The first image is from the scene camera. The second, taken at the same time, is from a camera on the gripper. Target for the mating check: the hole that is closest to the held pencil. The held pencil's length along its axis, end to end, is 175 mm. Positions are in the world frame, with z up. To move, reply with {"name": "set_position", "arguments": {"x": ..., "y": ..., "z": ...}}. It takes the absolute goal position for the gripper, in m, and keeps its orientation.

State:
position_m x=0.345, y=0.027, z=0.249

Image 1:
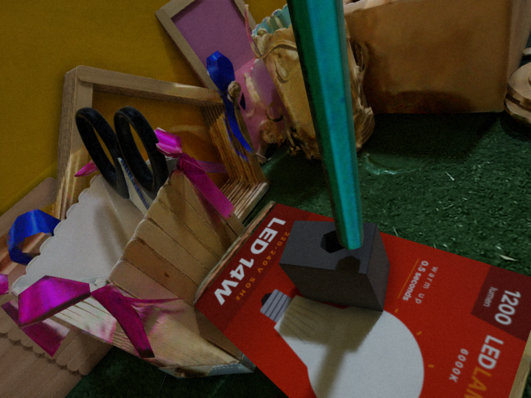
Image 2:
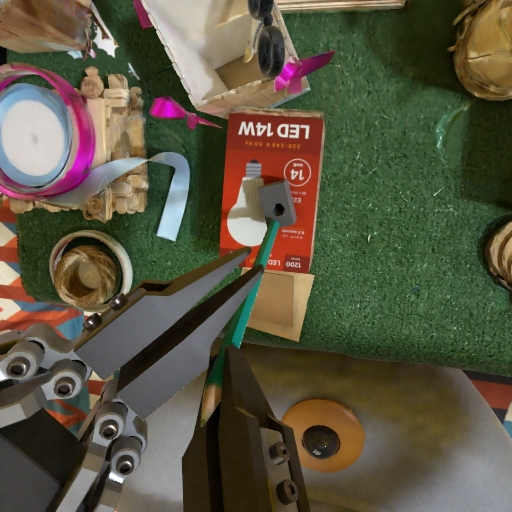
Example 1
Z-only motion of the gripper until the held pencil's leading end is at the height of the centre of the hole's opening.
{"name": "set_position", "arguments": {"x": 0.345, "y": 0.027, "z": 0.242}}
